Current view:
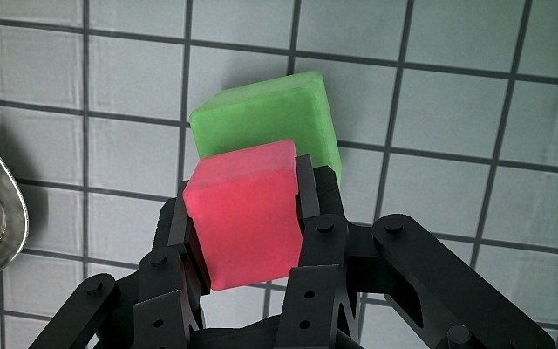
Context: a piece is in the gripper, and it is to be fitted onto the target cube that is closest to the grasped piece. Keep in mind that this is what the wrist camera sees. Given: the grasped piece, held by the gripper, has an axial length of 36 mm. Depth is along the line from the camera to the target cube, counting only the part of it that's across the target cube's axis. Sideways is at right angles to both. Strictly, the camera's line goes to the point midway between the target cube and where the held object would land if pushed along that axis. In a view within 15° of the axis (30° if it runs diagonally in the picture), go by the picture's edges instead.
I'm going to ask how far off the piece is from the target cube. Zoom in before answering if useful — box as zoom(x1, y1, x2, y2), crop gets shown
zoom(120, 39, 430, 349)
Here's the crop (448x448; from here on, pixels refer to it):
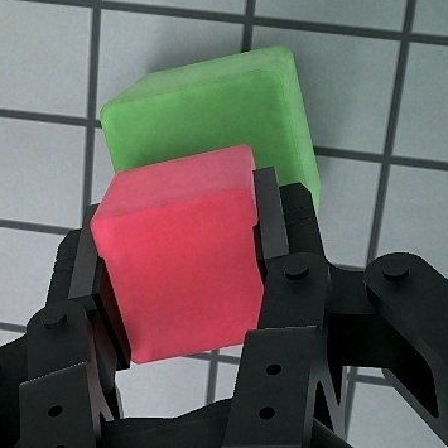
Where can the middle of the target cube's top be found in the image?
x=206, y=177
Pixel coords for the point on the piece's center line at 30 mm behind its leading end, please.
x=189, y=269
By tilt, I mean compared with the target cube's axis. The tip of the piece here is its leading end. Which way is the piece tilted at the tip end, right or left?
Left
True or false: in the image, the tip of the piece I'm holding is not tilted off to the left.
False
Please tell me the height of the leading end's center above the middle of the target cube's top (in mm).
10.1 mm
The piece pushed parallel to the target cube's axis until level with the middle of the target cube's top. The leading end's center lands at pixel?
x=204, y=210
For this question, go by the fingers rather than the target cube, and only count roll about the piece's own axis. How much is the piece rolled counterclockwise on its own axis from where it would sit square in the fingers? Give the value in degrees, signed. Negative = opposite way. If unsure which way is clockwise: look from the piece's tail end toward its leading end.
0
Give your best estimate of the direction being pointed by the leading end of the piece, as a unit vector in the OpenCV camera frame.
[0.03, -0.32, 0.95]
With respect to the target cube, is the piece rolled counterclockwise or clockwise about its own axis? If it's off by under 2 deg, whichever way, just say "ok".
ok
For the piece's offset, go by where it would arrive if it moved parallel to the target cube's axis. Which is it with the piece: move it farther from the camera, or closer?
Move it closer to the camera, 8.6 mm.
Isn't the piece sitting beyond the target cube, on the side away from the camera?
Yes
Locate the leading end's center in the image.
x=198, y=222
